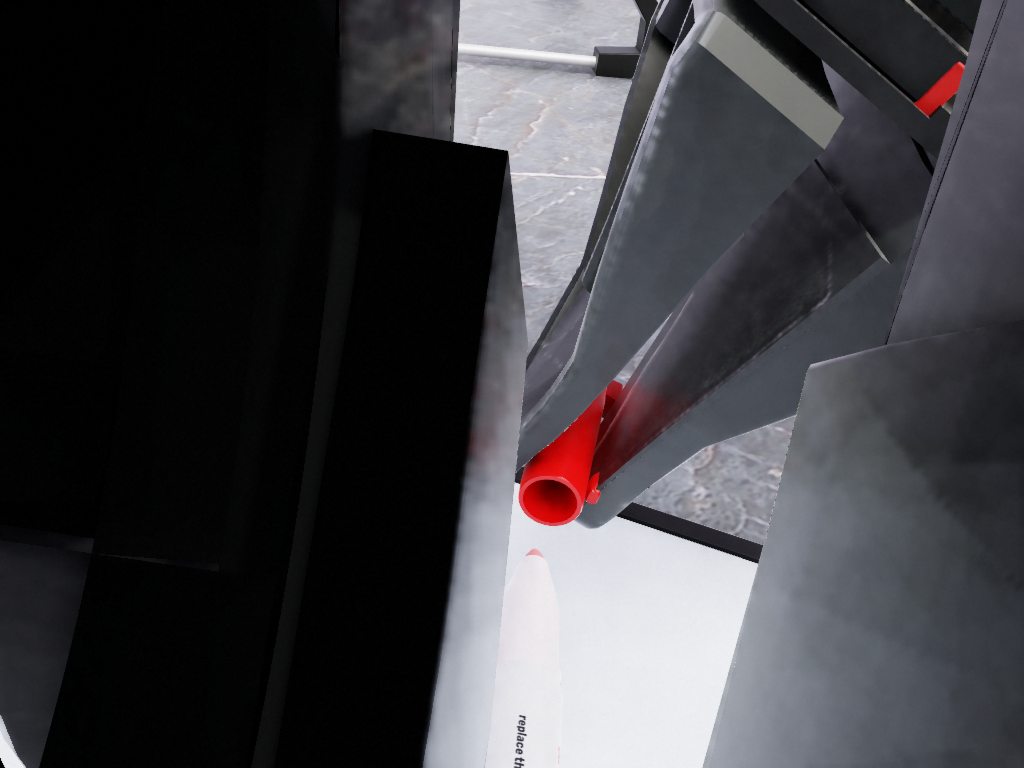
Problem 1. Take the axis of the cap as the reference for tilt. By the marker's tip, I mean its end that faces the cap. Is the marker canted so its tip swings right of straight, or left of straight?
Left

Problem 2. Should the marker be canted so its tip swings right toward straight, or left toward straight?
Right

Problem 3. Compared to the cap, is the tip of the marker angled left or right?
Left.

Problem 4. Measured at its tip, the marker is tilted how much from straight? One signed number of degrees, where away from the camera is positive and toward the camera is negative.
+12°

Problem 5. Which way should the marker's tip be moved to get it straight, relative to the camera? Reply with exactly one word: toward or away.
toward

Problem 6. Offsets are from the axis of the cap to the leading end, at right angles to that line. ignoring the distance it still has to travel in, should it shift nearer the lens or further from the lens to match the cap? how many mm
further from the lens, 1.7 mm

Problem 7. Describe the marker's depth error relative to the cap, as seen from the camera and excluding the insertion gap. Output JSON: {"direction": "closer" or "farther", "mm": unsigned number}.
{"direction": "closer", "mm": 1.7}
